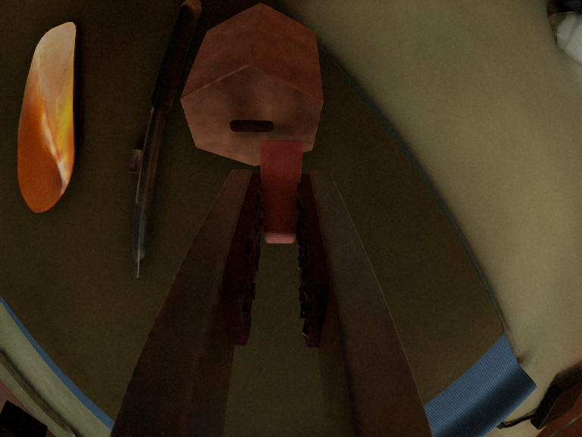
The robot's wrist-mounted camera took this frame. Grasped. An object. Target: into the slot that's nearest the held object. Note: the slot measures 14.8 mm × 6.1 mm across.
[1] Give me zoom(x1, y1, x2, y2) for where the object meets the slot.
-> zoom(180, 80, 420, 320)
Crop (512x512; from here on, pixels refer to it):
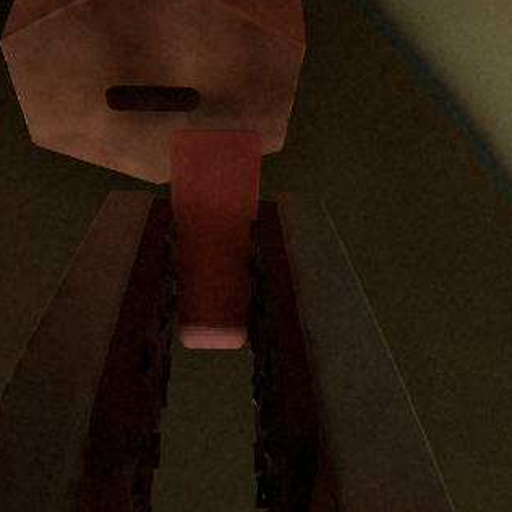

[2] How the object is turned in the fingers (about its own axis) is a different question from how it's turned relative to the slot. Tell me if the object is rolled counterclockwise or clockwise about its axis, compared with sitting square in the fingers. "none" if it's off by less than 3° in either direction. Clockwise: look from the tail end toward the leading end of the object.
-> none
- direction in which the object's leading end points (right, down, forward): [-0.01, -0.86, 0.51]

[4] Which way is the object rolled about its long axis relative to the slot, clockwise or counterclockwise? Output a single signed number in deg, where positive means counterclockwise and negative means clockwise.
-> 2
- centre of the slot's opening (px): (152, 99)

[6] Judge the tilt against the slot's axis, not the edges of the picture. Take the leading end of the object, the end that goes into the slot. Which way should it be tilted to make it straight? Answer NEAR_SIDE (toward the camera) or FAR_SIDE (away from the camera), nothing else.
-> NEAR_SIDE

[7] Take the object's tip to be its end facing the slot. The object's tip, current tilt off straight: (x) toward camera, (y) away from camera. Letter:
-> y

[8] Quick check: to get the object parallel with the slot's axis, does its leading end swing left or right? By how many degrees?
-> 0°
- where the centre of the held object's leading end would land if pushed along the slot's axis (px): (217, 98)
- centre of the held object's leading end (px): (216, 137)
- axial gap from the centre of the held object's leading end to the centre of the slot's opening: 7.8 mm
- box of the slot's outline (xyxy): [105, 85, 199, 112]
